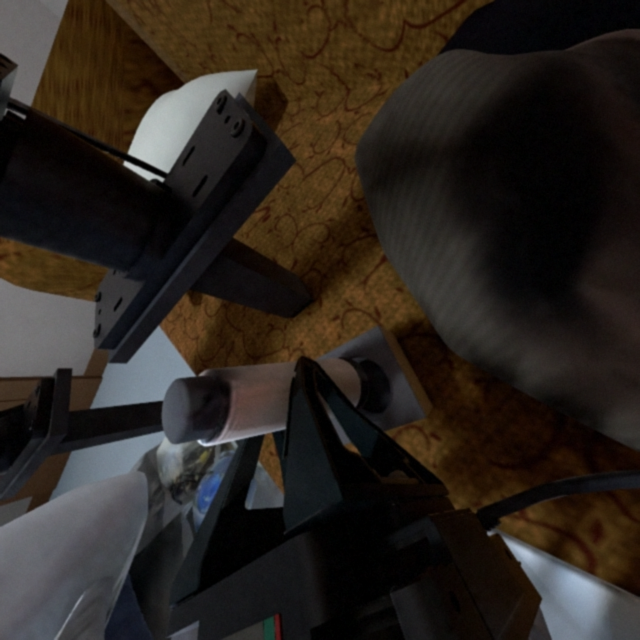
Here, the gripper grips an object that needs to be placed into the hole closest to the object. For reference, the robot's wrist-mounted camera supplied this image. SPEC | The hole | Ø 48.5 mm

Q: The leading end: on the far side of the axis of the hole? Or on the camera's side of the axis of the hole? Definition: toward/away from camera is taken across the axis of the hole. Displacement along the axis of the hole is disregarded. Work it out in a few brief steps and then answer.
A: Leading end at [342, 385], hole at [359, 388]
Gap along the axis ≈ 2.1 mm
Pushed straight in, it lands at [343, 385]
Its miss has a component of 15.2 px away from the camera
Scale that way ≈ 1.12 px/mm
Offset = 15.2 / 1.12 = 13.6 mm
=> Far side
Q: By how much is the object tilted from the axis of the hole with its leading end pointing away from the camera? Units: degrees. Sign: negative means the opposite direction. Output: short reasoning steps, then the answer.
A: Leading end at [342, 385]
50 mm back along its center line: [304, 391]
If it were straight, that would be at [308, 390]
The difference has a component of 4.4 px away from the camera
At about 1.29 px/mm, that's 4.4 / 1.29 = 3.4 mm
Its back end leans asin(3.4 / 50) = 4° that way, so its leading end points towards the camera
=> -4
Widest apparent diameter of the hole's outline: 64 px
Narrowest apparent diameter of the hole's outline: 56 px
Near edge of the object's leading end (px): [368, 380]
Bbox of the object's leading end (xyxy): [319, 357, 368, 415]
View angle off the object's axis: 30°
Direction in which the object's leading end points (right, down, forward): [0.57, 0.16, 0.80]
